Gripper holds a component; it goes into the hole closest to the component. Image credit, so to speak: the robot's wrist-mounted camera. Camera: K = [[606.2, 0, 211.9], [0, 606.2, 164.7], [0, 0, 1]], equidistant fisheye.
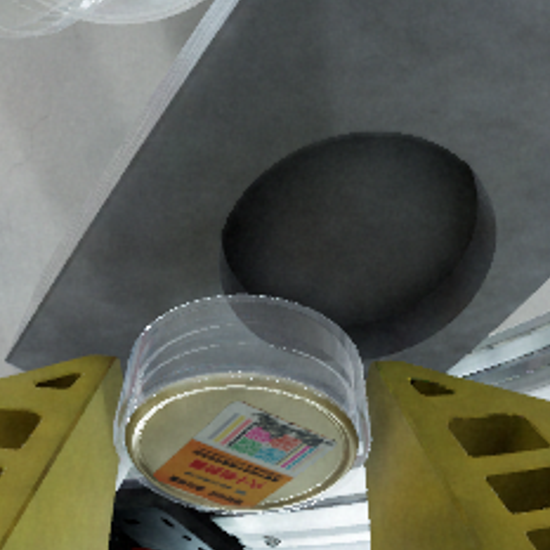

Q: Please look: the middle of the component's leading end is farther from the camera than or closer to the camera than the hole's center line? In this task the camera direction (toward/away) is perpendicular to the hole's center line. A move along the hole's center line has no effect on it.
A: farther
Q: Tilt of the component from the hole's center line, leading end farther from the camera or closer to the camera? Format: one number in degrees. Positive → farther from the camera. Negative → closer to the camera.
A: 1
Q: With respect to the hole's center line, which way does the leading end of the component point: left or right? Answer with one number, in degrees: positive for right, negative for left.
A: 2
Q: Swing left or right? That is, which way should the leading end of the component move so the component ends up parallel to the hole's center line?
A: left
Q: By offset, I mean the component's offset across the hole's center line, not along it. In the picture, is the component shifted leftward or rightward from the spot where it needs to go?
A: It's shifted leftward.
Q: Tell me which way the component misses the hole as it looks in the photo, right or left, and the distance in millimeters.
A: Left, 20 millimeters
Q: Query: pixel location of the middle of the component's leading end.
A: (244, 382)
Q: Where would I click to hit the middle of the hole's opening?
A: (361, 262)
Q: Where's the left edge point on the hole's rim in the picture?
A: (219, 278)
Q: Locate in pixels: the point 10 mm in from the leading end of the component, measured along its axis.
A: (242, 429)
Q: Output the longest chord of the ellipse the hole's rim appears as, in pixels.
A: 283
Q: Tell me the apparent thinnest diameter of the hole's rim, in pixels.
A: 224
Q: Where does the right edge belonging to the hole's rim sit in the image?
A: (496, 243)
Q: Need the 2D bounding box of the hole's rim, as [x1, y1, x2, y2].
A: [218, 131, 496, 361]
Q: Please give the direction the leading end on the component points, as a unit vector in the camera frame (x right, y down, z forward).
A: [0.08, -0.46, 0.89]
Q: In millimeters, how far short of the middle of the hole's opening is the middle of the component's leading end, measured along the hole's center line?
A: 3 mm
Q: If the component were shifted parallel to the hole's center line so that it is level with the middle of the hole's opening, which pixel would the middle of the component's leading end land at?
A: (245, 369)
